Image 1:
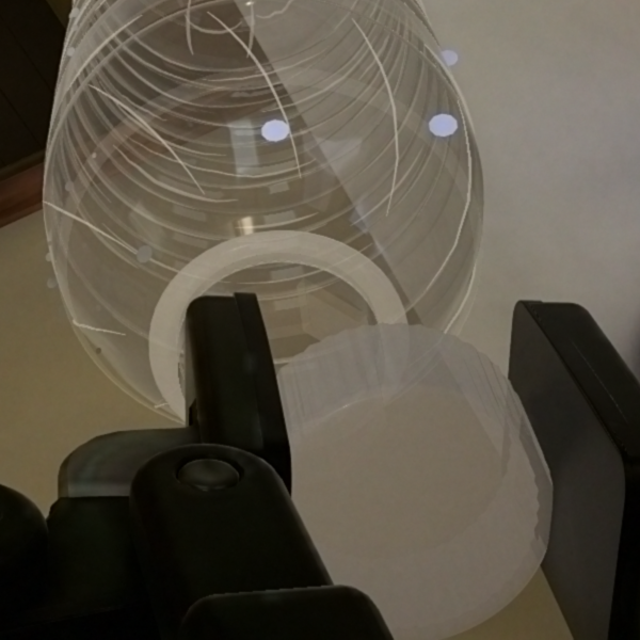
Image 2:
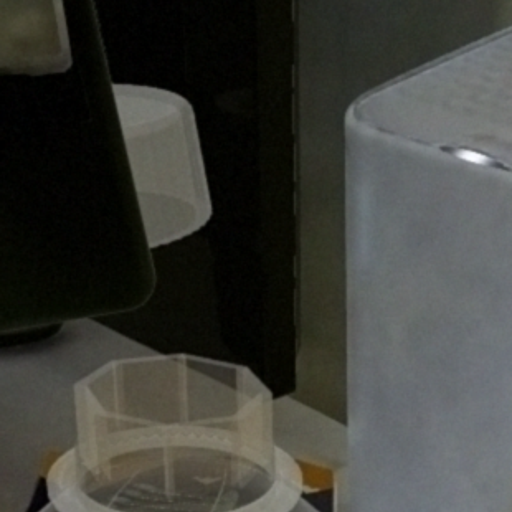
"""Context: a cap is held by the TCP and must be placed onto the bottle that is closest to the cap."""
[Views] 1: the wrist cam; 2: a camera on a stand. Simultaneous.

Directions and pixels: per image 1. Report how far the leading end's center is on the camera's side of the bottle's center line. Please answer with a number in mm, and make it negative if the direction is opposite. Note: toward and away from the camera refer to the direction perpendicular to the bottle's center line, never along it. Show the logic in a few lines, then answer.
Image 1: leading end at x=385, y=450, bottle at x=285, y=408
Image 2: leading end at x=89, y=221, bottle at x=174, y=389
Let g be the gap along the axis, d the offset away from image 1's camera, and s the offset to the right in image 1
s ≈ 10.0 mm
In image 1 it looks 5.3 mm out along the axis: 0.58 g + 0.81 d - 0.04 s = 5.3
In image 2 it looks 20.4 mm out along the axis: 0.92 g + 0.11 d + 0.39 s = 20.4
Solving: g = 18.7 mm, d = -6.3 mm
Final answer: 6.3
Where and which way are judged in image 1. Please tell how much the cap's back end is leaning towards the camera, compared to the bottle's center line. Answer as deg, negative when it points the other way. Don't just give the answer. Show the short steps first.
If it were straight, the cap would be seen about 38° from end-on
It's seen about 31° from end-on
Its back end leans 38 - 31 = 7° nearer to the camera, so its leading end points further from the camera
Final answer: 7
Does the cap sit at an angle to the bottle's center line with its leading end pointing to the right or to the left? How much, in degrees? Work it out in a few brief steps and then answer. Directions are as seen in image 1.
Leading end at x=385, y=450
10 mm back along its center line: x=400, y=502
If it were straight, that would be at x=398, y=514
The difference has a component of 3.7 px to the right
At about 10.39 px/mm, that's 3.7 / 10.39 = 0.4 mm
Its back end leans asin(0.4 / 10) = 2° that way, so its leading end points to the left
Final answer: left, 2 degrees
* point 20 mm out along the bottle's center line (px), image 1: x=299, y=521
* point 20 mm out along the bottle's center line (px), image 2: x=168, y=235
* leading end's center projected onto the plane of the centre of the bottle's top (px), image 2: x=99, y=364
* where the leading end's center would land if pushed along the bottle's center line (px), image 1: x=364, y=348
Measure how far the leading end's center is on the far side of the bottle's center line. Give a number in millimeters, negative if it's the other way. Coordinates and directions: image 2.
8.1
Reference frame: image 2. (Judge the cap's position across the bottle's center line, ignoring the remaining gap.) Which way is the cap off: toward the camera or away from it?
Away from the camera, 8.1 mm.
